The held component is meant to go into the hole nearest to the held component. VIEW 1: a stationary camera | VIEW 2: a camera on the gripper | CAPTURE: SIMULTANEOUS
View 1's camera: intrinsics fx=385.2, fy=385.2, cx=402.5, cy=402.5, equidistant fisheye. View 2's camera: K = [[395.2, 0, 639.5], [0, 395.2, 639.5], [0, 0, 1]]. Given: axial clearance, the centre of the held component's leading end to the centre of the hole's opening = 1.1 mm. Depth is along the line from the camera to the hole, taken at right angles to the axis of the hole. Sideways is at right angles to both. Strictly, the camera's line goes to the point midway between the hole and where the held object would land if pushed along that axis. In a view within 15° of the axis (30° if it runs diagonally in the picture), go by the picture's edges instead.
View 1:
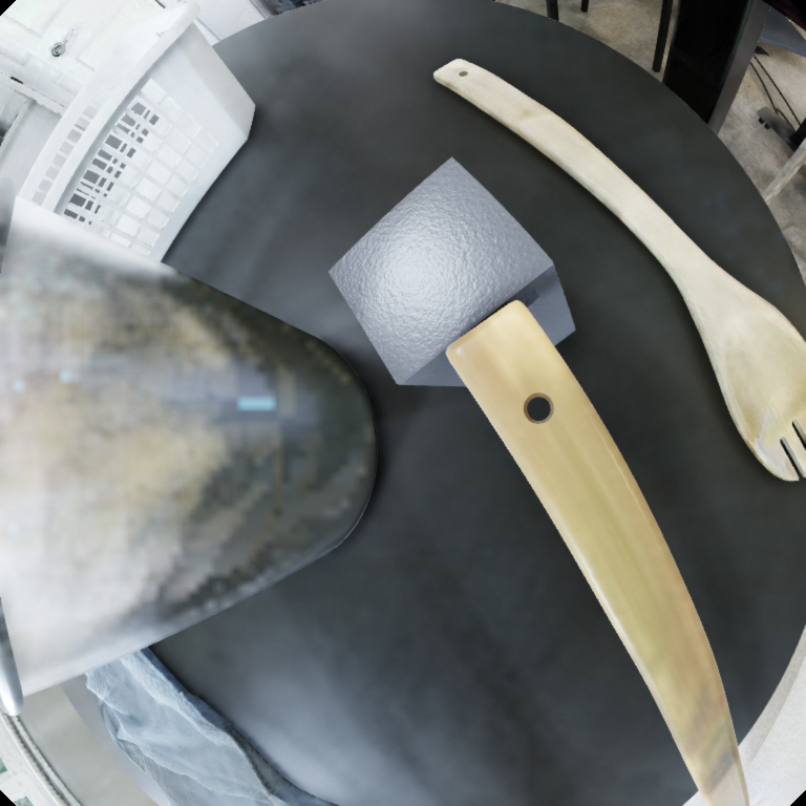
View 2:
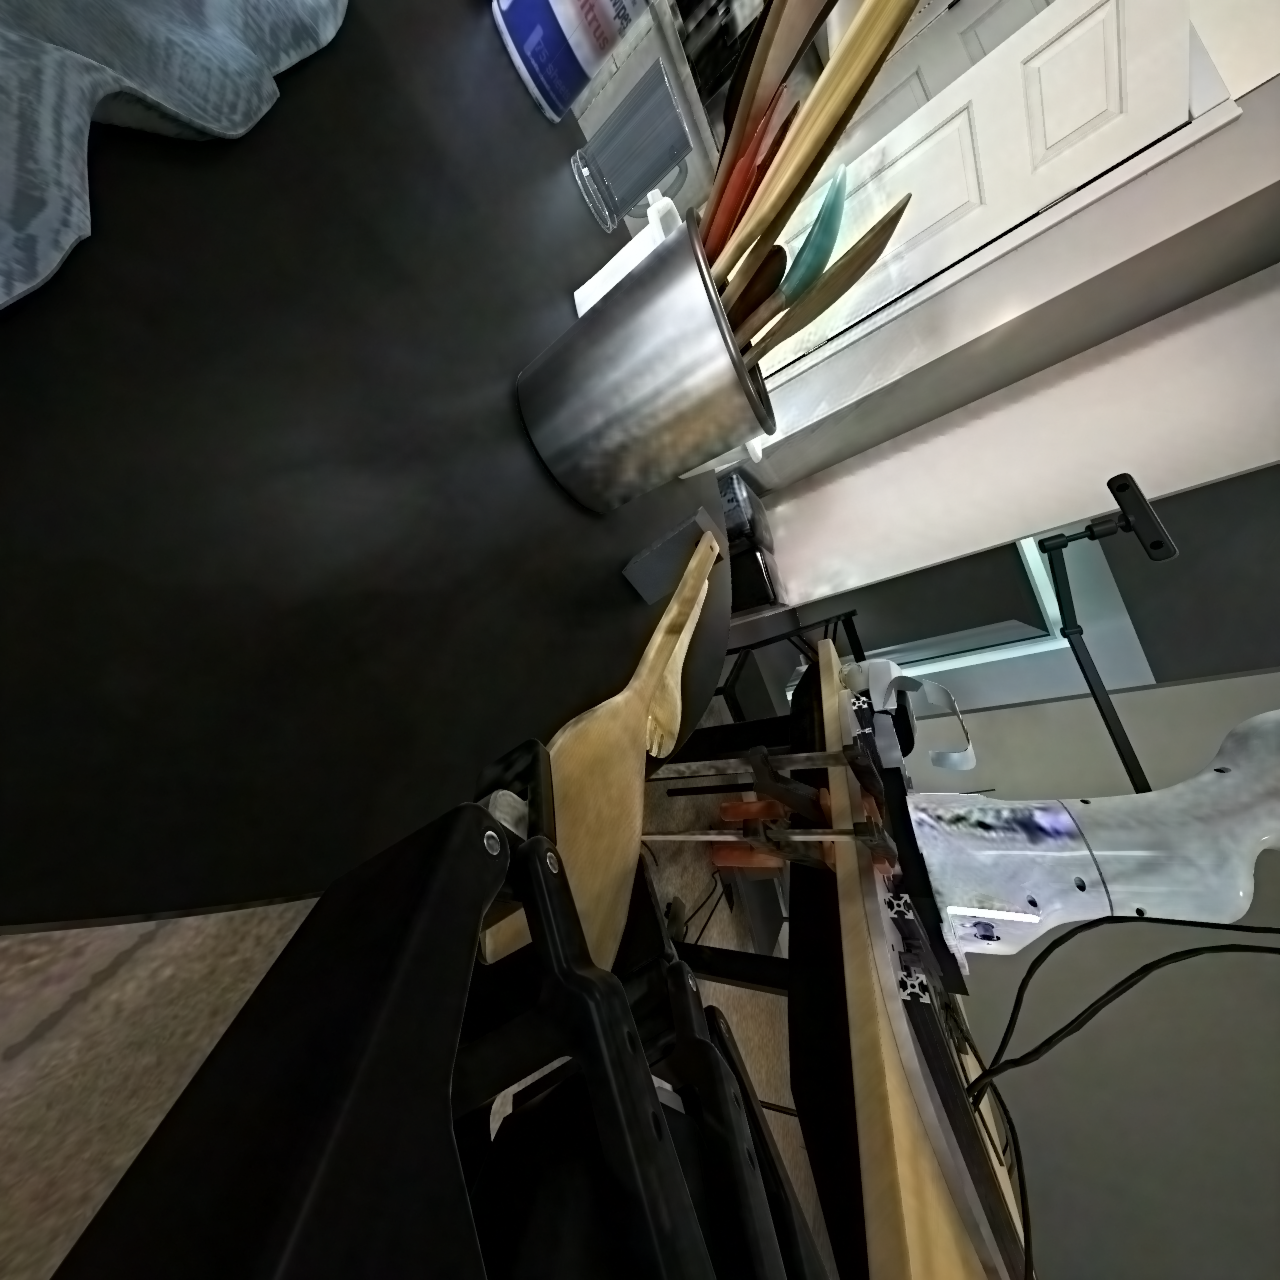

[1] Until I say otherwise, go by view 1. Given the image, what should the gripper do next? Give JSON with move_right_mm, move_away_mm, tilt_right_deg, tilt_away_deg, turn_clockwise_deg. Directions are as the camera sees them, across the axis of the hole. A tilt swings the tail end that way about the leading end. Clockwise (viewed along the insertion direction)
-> {"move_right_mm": 4.6, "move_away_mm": 9.6, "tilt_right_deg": 0, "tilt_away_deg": 0, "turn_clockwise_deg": -9}
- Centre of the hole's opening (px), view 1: [503, 318]
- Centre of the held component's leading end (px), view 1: [481, 324]
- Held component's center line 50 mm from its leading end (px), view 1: [615, 538]
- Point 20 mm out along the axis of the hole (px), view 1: [555, 392]
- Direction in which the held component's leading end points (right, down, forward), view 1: [-0.50, -0.83, 0.23]
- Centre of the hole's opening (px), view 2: [704, 550]
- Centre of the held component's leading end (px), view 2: [711, 541]
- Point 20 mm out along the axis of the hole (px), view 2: [700, 559]
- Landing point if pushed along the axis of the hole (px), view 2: [712, 540]
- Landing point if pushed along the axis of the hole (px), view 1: [478, 320]
